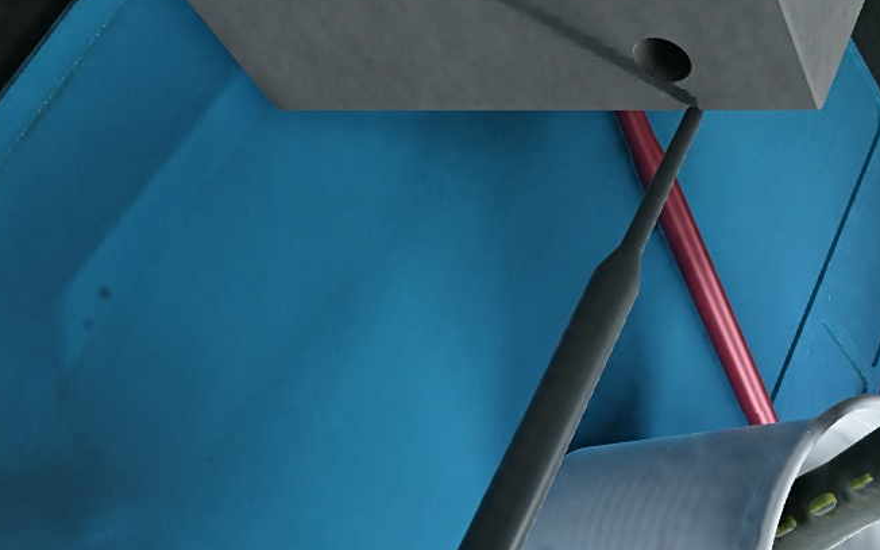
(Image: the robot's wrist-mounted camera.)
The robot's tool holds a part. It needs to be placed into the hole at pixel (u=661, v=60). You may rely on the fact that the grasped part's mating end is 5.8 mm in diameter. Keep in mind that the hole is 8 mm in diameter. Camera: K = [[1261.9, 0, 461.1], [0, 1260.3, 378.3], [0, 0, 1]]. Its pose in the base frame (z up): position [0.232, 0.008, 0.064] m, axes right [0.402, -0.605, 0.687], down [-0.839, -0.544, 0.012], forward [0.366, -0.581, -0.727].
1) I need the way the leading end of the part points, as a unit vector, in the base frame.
[0.97, -0.18, -0.17]

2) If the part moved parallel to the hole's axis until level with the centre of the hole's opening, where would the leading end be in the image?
x=698, y=103

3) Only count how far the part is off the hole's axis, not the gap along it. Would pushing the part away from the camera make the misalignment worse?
Yes

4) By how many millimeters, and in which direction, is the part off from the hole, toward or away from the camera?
5.3 mm away from the camera

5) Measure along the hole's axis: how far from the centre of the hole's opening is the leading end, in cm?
0.17 cm

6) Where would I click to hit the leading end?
x=694, y=113

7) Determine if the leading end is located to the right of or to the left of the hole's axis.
Right

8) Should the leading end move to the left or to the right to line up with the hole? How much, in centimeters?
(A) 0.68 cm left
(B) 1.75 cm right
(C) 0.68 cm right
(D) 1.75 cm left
A

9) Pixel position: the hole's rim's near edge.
x=669, y=41

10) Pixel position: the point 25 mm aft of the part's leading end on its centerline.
x=636, y=236

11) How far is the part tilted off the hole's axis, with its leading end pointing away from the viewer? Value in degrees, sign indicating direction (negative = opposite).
14.1

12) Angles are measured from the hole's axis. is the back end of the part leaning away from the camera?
no

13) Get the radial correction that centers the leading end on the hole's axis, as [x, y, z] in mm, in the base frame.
[0.0, 8.6, -0.6]

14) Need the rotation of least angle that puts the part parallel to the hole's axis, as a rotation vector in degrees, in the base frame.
[0, -10, 10]
